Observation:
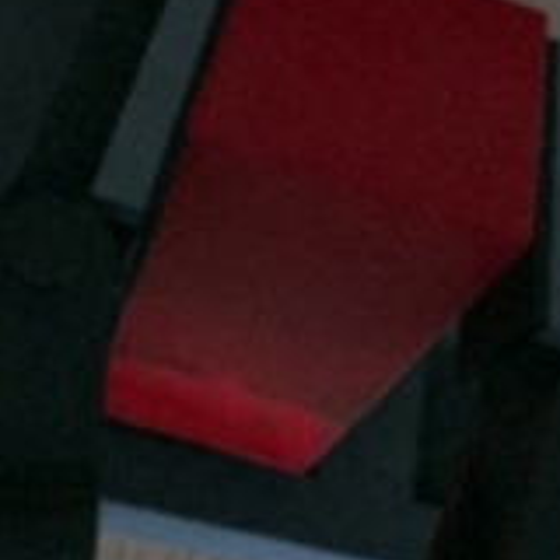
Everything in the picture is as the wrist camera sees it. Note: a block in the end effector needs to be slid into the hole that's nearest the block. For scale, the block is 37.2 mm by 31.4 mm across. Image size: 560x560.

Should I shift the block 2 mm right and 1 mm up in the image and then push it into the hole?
No. Swing the block's tail end 4° right and 5° down in the image, pivoting on its leading end. Roll it 3° counterclockwise, as seen from its tail end. Then make that move, and slide it straight in.

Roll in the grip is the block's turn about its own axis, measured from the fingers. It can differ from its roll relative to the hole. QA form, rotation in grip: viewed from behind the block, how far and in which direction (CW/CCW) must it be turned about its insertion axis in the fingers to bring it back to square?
2° CCW

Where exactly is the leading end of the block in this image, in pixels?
(224, 352)

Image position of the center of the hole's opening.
(232, 351)

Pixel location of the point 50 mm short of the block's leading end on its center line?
(294, 231)

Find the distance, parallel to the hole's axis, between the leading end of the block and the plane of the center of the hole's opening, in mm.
3 mm

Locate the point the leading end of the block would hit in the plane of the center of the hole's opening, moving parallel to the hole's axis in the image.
(220, 356)

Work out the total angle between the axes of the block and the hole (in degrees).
7°
